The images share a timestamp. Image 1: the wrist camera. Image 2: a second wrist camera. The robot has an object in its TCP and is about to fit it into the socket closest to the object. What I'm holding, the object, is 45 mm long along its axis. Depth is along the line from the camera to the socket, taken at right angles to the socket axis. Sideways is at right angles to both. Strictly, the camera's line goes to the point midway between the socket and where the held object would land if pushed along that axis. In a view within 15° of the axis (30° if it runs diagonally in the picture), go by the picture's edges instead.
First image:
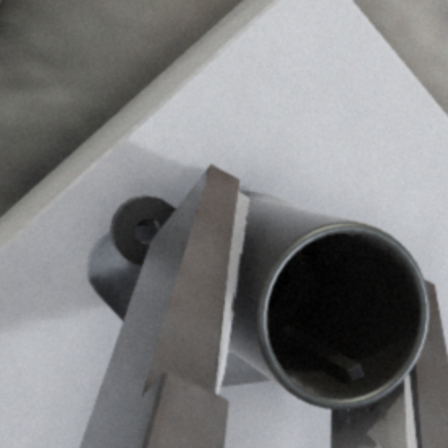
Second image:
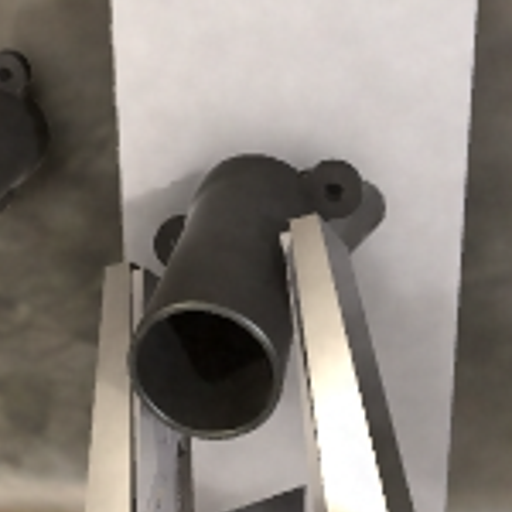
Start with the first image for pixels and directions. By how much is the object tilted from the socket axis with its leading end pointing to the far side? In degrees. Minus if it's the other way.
0
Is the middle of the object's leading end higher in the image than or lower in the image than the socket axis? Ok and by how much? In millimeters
Higher, 6 mm
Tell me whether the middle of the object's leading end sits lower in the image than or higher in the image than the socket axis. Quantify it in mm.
Higher, 6 mm
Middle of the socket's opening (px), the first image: (224,302)
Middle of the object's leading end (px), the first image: (236,266)
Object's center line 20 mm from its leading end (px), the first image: (277,285)
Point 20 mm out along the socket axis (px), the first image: (264,325)
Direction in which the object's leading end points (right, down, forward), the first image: [-0.29, 0.06, 0.96]
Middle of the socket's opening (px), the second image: (272,236)
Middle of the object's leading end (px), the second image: (257,213)
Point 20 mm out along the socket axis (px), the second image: (255,298)
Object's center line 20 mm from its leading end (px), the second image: (237,271)
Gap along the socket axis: 0 mm
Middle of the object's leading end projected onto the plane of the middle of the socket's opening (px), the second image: (257,211)
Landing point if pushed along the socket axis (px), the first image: (235,266)
